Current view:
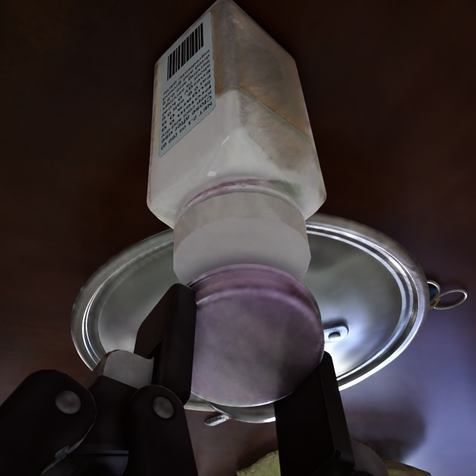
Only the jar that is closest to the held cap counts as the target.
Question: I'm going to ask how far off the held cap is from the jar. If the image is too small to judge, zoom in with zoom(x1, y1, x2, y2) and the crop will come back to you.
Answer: zoom(90, 170, 370, 450)
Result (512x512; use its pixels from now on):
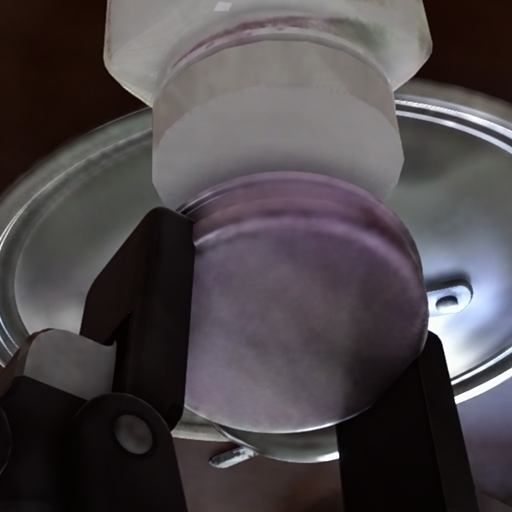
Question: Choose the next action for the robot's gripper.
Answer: Tilt the held cap's rear end 2° left and 17° away from the camera, pivoting on its leading end. Move the held cap 0.0011 m right and 0.0140 m towards the camera. Then slide it straight on.
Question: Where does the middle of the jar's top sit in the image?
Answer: (277, 171)
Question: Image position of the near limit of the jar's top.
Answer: (271, 84)
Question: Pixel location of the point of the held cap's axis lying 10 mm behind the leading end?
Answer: (285, 331)
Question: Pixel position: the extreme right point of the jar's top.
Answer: (404, 161)
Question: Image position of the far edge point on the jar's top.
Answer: (283, 243)
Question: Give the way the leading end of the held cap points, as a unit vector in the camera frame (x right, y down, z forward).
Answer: [-0.08, -0.51, 0.85]
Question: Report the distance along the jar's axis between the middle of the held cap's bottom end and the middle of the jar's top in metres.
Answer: 0.0120 m
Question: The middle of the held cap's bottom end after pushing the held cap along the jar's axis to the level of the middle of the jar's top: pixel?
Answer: (275, 225)
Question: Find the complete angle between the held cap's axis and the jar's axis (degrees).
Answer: 18°
